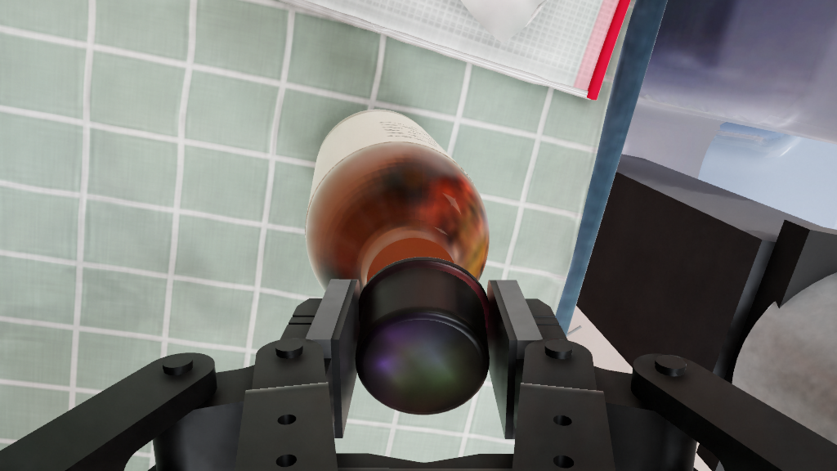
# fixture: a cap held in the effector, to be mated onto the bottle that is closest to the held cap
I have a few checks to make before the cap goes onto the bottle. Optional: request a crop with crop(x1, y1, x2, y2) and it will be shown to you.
crop(290, 160, 530, 400)
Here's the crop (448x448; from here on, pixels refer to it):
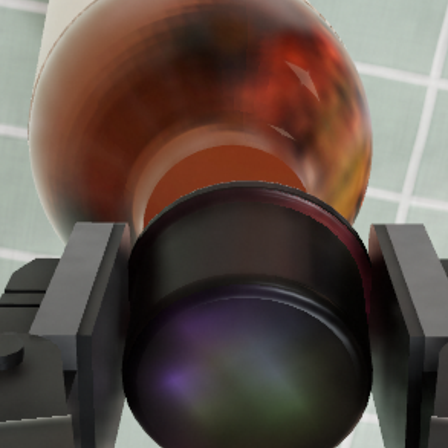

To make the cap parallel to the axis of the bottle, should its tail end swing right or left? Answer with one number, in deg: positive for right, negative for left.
11

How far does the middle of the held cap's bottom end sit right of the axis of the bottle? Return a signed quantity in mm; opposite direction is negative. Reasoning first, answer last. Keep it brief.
Leading end at (249, 286), bottle at (228, 226)
Gap along the axis ≈ 22.1 mm
Pushed straight on, it lands at (231, 227)
Its miss has a component of 1.9 px right
Scale that way ≈ 6.54 px/mm
Offset = 1.9 / 6.54 = 0.3 mm
So: 0.3

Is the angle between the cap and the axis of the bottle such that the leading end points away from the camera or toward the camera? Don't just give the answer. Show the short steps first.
Leading end at (249, 286)
20 mm back along its center line: (246, 382)
If it were straight, that would be at (271, 356)
The difference has a component of 20.5 px away from the camera
At about 7.43 px/mm, that's 20.5 / 7.43 = 2.8 mm
Its tail end leans asin(2.8 / 20) = 8° that way, so its leading end points toward the camera
So: Toward

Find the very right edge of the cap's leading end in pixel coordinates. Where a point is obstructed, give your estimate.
(371, 262)

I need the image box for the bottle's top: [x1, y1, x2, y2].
[141, 144, 313, 305]

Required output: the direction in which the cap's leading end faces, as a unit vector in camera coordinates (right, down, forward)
[0.03, -0.47, 0.88]

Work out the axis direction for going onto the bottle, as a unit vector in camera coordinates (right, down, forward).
[-0.12, -0.29, 0.95]
